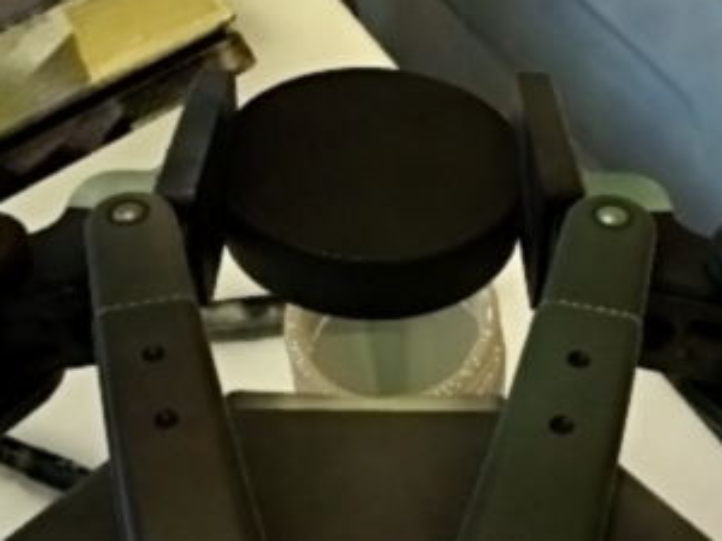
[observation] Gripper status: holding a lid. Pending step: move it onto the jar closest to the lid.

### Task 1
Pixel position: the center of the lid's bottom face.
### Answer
(369, 210)

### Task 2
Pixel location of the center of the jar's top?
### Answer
(389, 314)

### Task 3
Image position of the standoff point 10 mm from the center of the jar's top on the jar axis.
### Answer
(384, 290)

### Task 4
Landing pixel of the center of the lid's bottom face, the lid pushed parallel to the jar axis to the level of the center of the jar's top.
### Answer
(390, 314)

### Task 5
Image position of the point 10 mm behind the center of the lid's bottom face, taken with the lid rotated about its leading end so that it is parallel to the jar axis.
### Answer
(362, 175)

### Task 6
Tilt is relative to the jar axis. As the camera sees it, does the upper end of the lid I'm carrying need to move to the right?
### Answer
No

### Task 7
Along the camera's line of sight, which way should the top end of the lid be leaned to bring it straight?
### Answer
Toward the camera

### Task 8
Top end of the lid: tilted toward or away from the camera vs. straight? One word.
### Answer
away

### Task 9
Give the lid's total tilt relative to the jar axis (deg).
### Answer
14
